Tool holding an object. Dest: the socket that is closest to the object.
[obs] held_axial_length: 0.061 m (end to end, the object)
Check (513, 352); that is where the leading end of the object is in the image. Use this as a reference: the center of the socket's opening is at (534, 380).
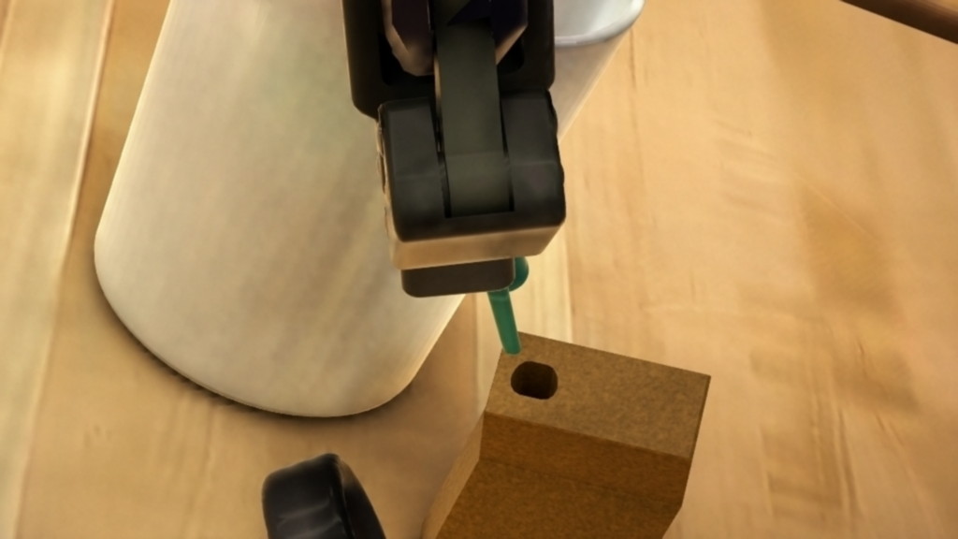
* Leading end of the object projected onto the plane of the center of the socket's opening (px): (509, 385)
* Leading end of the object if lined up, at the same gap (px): (539, 346)
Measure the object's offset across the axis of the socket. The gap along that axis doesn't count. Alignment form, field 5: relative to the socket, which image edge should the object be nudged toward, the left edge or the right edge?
Right edge
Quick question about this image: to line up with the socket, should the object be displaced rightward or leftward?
It should be displaced rightward.
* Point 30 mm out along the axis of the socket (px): (545, 299)
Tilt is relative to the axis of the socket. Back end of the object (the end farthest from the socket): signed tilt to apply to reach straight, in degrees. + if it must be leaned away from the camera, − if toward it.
3°
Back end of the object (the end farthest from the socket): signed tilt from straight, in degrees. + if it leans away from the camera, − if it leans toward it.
-3°
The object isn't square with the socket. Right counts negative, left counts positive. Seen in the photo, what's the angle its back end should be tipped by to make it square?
-10°
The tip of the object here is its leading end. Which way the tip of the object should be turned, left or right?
It should be turned to the left.
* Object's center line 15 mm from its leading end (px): (504, 313)
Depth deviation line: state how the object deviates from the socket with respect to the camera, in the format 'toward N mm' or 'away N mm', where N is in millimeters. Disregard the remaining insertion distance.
toward 2.2 mm
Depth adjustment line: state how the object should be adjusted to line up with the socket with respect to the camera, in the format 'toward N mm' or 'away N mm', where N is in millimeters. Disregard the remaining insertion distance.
away 2.2 mm
